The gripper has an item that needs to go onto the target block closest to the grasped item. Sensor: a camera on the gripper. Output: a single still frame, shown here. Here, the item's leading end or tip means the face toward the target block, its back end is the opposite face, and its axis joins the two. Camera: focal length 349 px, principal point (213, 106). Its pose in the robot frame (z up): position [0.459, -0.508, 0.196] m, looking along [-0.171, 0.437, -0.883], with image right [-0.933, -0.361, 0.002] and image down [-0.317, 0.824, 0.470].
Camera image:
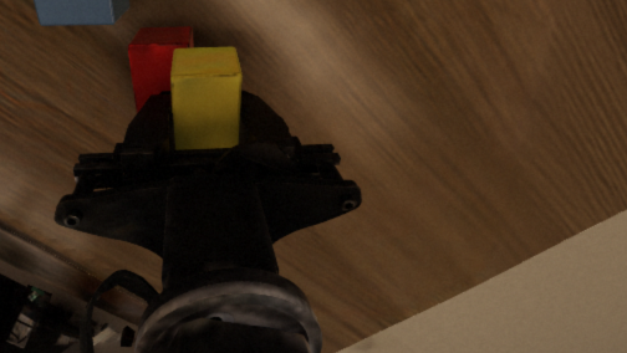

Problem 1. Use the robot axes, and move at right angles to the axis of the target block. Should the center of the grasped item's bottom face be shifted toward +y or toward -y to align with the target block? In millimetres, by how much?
+y, 9 mm

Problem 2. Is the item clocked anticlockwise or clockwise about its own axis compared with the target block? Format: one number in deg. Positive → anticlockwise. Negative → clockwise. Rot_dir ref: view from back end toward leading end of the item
-1

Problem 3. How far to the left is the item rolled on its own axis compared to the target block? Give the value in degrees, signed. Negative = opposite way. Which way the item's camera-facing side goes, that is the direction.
-1

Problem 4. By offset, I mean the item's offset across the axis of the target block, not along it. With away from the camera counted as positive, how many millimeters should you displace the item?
5 mm

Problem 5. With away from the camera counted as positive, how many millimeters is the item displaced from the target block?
-5 mm

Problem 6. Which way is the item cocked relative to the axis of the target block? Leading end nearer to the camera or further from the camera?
Nearer

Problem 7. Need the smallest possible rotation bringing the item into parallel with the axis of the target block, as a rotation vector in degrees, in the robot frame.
[3, 5, 0]

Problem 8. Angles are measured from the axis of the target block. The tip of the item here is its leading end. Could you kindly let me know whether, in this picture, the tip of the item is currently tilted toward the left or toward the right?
The tip is tilted toward the left.

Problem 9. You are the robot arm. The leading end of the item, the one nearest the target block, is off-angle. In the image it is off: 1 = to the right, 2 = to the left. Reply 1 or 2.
2

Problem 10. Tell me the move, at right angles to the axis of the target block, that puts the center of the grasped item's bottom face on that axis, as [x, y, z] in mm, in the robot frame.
[20.0, 9.1, 0.0]

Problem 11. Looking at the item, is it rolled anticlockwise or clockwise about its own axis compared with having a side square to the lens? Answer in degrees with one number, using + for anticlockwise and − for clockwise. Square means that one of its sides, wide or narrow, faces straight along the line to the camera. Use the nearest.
-4
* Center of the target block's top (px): (163, 99)
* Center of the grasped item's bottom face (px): (204, 101)
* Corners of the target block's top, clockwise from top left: (125, 43), (189, 42), (195, 147), (140, 148)
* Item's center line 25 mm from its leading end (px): (207, 130)
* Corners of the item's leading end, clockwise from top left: (172, 46), (235, 45), (231, 147), (178, 148)
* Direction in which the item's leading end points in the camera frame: [-0.07, -0.53, 0.84]
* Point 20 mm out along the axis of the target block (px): (158, 118)
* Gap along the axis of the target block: 5 mm
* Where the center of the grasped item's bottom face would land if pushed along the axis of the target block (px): (204, 97)
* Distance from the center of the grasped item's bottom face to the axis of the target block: 22 mm
